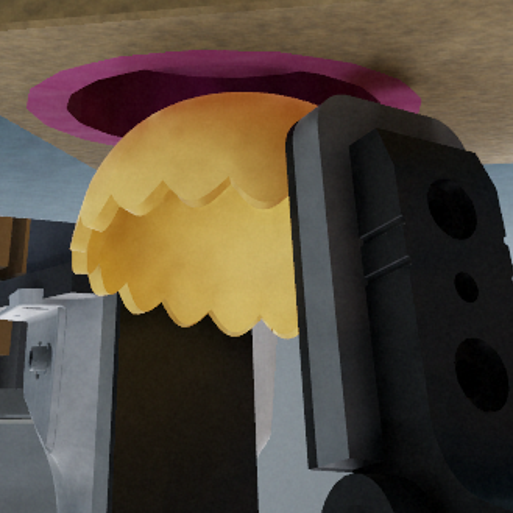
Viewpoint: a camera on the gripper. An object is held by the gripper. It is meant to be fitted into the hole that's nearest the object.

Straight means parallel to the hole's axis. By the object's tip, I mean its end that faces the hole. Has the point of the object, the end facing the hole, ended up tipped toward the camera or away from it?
Away from it
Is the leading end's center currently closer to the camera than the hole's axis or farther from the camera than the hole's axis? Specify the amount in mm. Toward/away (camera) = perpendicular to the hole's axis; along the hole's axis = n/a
closer, 0.2 mm
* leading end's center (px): [255, 137]
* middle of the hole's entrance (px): [223, 112]
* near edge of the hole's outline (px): [220, 64]
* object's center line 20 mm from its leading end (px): [246, 275]
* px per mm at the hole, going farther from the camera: 1.8
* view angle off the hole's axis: 75°
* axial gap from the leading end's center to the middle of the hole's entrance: 3.7 mm
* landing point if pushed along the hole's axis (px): [254, 112]
